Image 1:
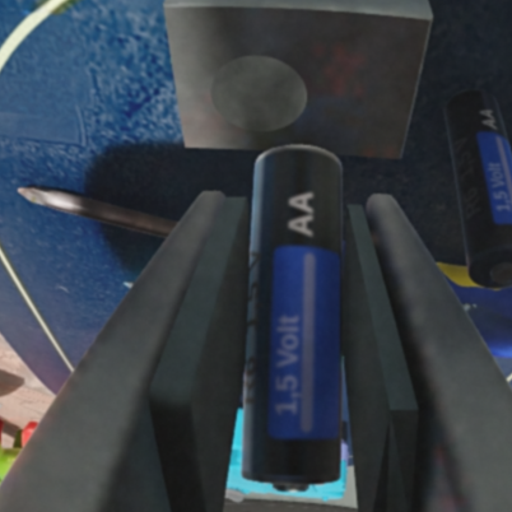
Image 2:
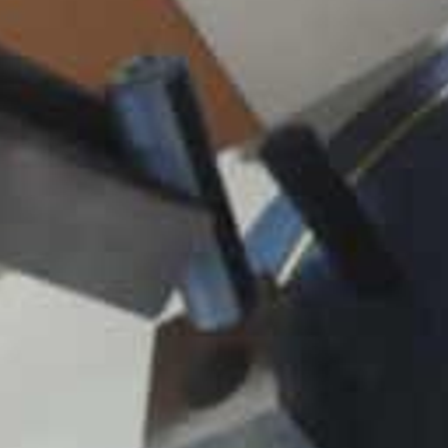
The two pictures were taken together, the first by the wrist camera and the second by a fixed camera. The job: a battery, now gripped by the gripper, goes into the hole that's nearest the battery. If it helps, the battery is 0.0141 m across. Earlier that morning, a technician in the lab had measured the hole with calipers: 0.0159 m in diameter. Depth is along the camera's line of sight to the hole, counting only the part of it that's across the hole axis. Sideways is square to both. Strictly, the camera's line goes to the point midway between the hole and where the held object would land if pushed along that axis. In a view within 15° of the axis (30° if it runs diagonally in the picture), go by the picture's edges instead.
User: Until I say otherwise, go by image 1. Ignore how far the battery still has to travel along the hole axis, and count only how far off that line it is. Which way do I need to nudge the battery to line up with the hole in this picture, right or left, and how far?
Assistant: Left, 7.8 mm

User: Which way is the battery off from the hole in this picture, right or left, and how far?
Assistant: Right, 7.8 mm

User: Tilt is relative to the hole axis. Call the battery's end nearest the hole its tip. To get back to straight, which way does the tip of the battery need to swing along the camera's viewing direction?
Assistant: Away from the camera

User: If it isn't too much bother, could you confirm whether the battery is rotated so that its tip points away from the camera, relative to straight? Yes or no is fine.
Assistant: No

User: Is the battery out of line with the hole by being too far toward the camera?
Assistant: No

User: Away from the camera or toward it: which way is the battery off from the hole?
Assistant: away

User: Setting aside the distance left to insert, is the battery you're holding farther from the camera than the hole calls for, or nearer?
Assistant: Farther

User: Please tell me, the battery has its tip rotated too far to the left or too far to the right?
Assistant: Too far to the left.

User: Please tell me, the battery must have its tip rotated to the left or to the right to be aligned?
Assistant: To the right.
